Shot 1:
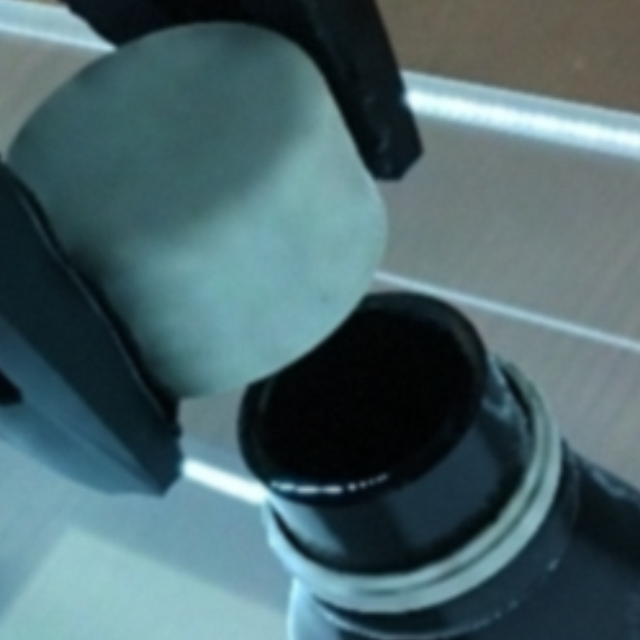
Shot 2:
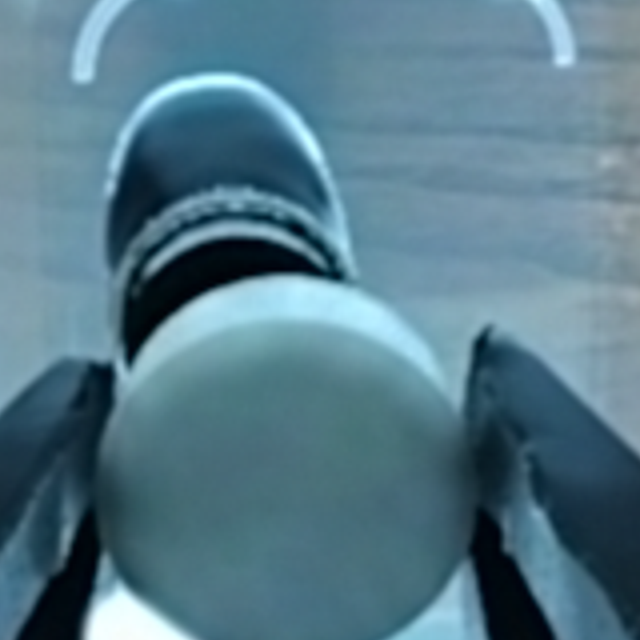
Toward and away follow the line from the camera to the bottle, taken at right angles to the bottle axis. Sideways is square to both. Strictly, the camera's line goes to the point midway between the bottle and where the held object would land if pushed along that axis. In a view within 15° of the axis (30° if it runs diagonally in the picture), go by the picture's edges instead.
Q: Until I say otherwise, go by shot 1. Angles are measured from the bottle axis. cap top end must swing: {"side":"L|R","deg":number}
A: {"side":"L","deg":4}
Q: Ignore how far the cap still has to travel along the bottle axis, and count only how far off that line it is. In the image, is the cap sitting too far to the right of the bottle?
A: No
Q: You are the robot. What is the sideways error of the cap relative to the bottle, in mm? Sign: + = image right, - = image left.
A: -4.3 mm
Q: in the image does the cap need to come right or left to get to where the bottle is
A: right
